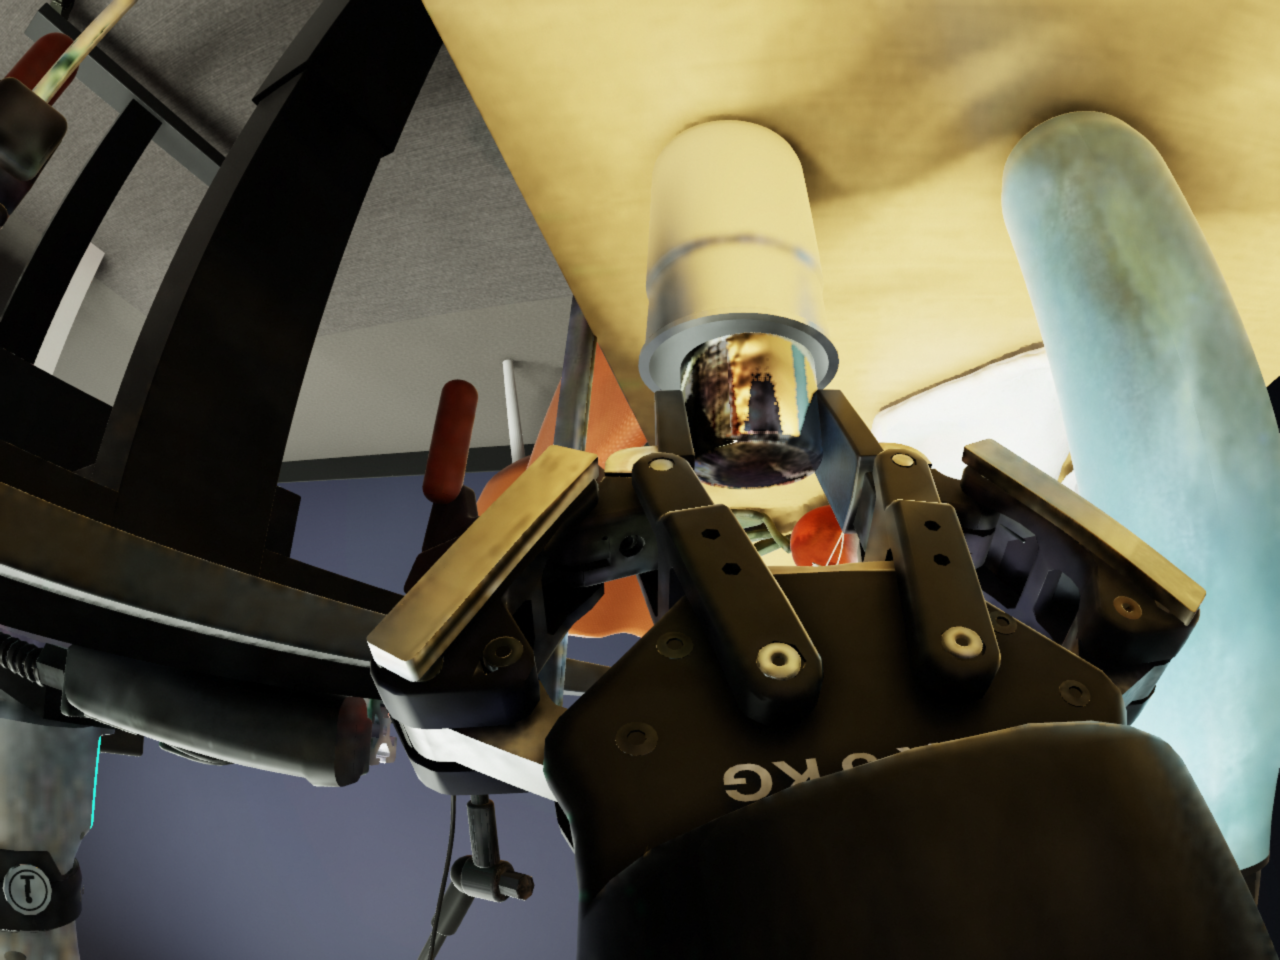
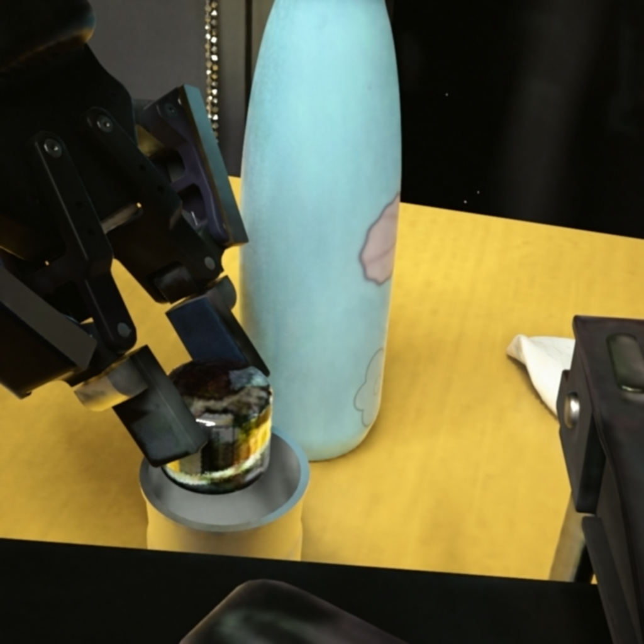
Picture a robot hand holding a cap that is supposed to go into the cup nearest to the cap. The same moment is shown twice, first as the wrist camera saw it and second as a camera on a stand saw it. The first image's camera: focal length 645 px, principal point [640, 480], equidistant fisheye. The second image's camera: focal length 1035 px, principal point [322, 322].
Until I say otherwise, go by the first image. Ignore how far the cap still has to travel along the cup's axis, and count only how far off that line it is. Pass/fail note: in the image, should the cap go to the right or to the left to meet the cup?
To the left
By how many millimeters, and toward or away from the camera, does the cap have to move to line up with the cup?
4.8 mm away from the camera.
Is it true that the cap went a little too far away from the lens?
No
